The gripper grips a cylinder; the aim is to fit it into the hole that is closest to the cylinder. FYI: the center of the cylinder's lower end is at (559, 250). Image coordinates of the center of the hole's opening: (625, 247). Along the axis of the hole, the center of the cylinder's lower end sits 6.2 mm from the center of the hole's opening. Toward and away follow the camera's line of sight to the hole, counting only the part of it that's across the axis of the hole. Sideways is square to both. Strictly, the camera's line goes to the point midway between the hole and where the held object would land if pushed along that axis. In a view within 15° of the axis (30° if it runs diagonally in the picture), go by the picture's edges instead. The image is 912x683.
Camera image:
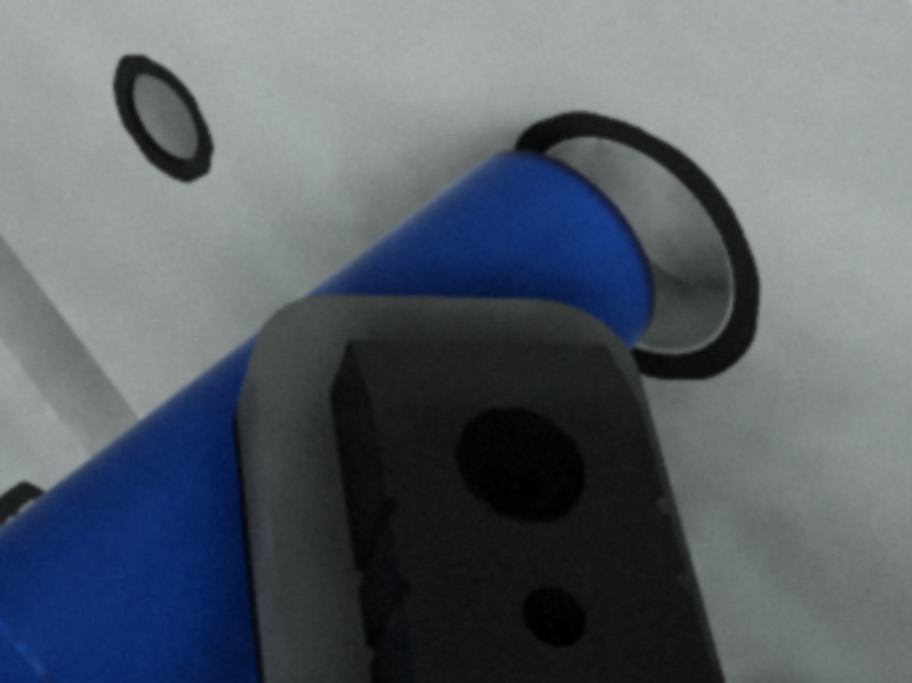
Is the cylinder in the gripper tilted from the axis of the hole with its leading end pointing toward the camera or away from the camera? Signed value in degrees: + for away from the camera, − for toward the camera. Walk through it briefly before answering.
Leading end at (559, 250)
30 mm back along its center line: (253, 506)
If it were straight, that would be at (255, 508)
The difference has a component of 0.0 px toward the camera
At about 7.93 px/mm, that's 0.0 / 7.93 = 0.0 mm
Its rear end leans asin(0.0 / 30) = 0° that way
So: 0

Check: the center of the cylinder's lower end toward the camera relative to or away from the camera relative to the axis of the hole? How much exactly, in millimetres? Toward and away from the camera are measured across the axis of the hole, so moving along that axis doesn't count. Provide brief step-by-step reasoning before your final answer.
Leading end at (559, 250), hole at (625, 247)
Gap along the axis ≈ 6.2 mm
Pushed straight in, it lands at (613, 205)
Its miss has a component of 18.4 px toward the camera
Scale that way ≈ 9.33 px/mm
Offset = 18.4 / 9.33 = 2.0 mm
So: Toward, 2.0 mm

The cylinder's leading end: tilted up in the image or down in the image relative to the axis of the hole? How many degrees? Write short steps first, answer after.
Leading end at (559, 250)
30 mm back along its center line: (253, 506)
If it were straight, that would be at (255, 508)
The difference has a component of 2.3 px up in the image
At about 17.31 px/mm, that's 2.3 / 17.31 = 0.1 mm
Its rear end leans asin(0.1 / 30) = 0° that way
So: 0°

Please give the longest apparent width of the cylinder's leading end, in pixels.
240 px

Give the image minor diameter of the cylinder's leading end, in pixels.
148 px

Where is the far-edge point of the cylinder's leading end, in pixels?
(506, 297)

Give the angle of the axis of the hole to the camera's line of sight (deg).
50°

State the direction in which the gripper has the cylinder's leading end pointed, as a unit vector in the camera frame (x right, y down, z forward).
[0.68, -0.44, 0.59]

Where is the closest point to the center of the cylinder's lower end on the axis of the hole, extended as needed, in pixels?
(573, 293)

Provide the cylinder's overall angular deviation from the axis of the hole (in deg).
0°
